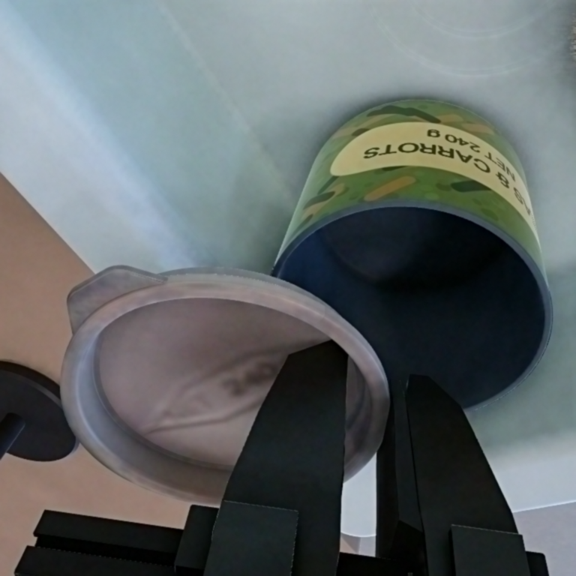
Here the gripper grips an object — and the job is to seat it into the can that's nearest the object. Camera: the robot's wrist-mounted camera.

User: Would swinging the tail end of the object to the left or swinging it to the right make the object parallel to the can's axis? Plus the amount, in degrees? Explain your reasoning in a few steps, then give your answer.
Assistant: Leading end at (229, 379)
10 mm back along its center line: (224, 417)
If it were straight, that would be at (215, 415)
The difference has a component of 8.7 px to the right
At about 5.11 px/mm, that's 8.7 / 5.11 = 1.7 mm
Its tail end leans asin(1.7 / 10) = 10° that way, so its leading end points to the left
So: left, 10 degrees

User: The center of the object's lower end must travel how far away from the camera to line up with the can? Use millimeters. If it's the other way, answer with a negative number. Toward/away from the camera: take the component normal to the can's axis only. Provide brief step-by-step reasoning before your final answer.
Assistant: Leading end at (229, 379), can at (401, 324)
Gap along the axis ≈ 22.8 mm
Pushed straight in, it lands at (256, 311)
Its miss has a component of 21.5 px further from the camera
Scale that way ≈ 3.33 px/mm
Offset = 21.5 / 3.33 = 6.5 mm
So: -6.5

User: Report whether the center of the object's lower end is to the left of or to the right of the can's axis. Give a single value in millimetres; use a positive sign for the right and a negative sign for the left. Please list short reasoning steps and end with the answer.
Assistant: Leading end at (229, 379), can at (401, 324)
Gap along the axis ≈ 22.8 mm
Pushed straight in, it lands at (256, 311)
Its miss has a component of 144.6 px to the left
Scale that way ≈ 4.36 px/mm
Offset = 144.6 / 4.36 = 33.2 mm
So: -33.2

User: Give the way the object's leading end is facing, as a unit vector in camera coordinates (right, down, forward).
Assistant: [0.03, -0.62, 0.78]

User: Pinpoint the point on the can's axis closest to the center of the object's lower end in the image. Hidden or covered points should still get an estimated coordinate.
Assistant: (395, 397)
